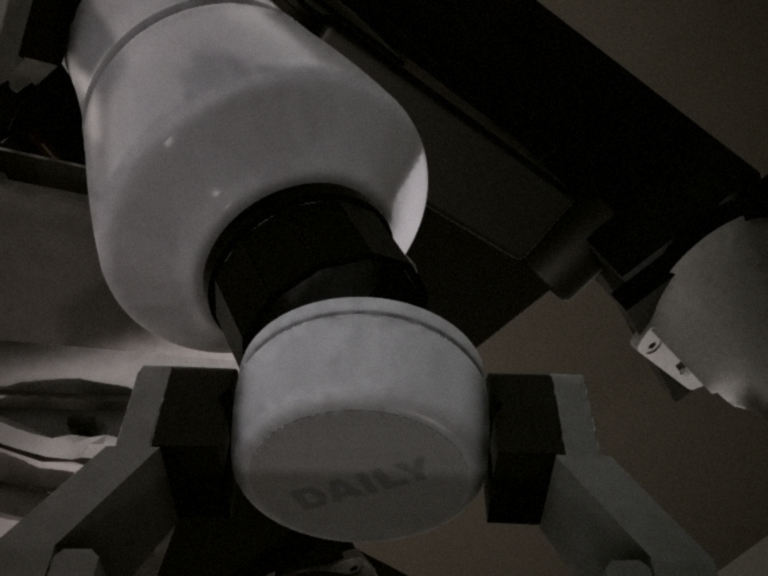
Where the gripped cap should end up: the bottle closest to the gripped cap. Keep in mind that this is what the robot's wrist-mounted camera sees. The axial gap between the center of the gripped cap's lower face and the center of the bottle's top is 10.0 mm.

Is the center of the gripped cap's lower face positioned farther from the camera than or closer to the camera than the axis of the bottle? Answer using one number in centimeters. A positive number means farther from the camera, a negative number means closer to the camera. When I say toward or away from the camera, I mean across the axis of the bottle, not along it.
0.23

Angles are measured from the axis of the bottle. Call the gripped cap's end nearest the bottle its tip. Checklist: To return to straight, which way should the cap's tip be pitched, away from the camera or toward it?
The tip should be pitched 10° toward the camera.

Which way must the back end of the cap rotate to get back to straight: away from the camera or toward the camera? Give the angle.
Away from the camera, 10°

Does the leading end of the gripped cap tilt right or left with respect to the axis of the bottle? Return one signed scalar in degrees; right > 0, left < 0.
24

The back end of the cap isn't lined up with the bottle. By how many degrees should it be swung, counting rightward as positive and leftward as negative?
+24°
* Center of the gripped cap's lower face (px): (362, 384)
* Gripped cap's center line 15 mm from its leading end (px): (359, 459)
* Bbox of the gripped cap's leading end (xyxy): [239, 295, 485, 458]
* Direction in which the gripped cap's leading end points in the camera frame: [0.01, -0.68, 0.74]
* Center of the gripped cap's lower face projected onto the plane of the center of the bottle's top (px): (339, 343)
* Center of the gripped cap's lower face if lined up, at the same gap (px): (361, 375)
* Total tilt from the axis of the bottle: 26°
